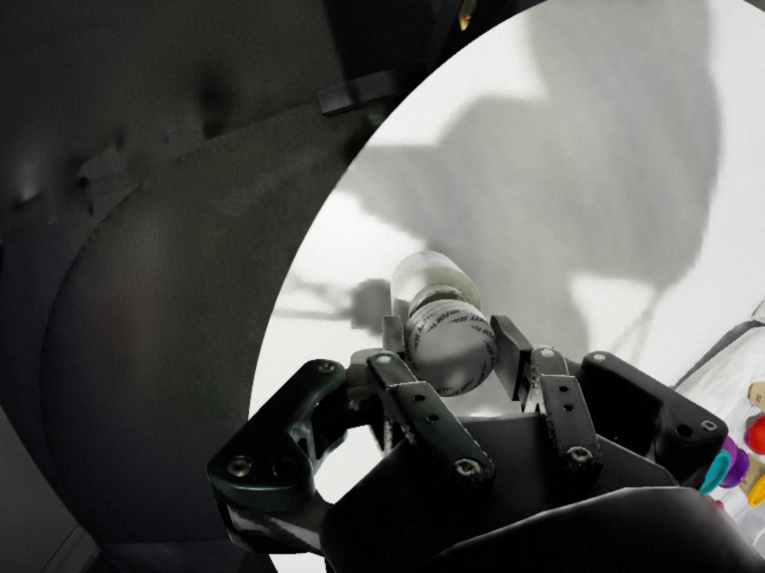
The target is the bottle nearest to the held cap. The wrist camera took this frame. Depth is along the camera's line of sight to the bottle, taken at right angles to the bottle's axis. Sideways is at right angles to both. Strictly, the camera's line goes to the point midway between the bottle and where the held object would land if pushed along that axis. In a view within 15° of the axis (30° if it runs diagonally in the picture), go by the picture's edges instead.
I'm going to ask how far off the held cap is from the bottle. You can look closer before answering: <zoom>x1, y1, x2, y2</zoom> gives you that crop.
<zoom>380, 270, 510, 400</zoom>
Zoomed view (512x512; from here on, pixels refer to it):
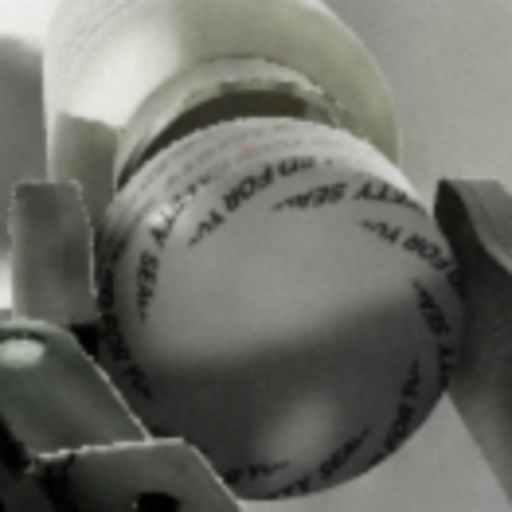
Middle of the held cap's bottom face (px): x=254, y=271
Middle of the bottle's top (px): x=252, y=216
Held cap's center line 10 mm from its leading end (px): x=270, y=310
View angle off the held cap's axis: 26°
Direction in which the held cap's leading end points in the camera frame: [-0.02, -0.29, 0.96]
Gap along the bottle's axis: 7 mm
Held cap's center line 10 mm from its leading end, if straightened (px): x=268, y=304
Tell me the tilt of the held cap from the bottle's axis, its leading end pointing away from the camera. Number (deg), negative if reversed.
-4
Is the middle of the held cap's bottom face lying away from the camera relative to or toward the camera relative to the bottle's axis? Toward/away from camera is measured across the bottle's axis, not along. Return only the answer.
Away
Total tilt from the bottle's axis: 4°
